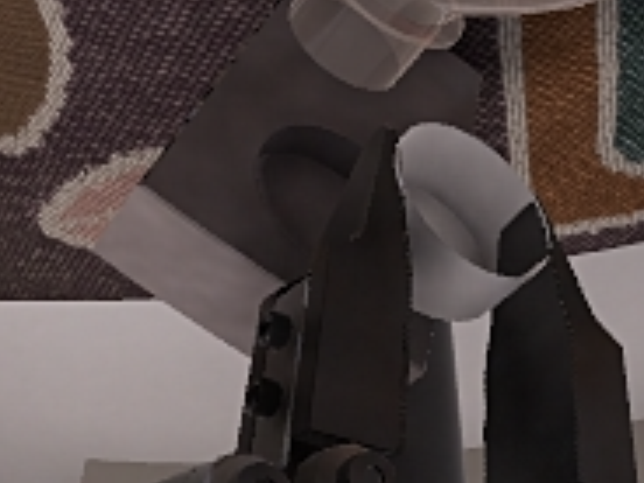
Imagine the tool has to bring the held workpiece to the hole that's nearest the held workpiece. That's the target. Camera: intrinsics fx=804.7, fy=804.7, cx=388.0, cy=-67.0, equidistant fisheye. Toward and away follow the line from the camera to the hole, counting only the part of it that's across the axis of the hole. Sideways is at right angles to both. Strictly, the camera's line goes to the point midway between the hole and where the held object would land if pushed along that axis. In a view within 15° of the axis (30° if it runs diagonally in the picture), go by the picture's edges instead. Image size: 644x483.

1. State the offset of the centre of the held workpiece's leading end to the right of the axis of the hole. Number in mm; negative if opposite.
16.6

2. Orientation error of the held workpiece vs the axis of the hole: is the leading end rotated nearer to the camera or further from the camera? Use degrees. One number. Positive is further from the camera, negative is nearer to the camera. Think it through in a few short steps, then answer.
If it were straight, the held workpiece would be seen about 53° from end-on
It's seen about 54° from end-on
Its tail end leans 54 - 53 = 1° further from the camera, so its leading end points nearer to the camera
So: -1
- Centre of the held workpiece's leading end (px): (422, 247)
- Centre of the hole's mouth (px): (341, 199)
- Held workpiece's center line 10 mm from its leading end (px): (457, 215)
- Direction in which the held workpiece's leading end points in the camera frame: [-0.57, 0.73, 0.36]
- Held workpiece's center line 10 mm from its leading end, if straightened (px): (457, 216)
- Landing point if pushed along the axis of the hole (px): (399, 267)
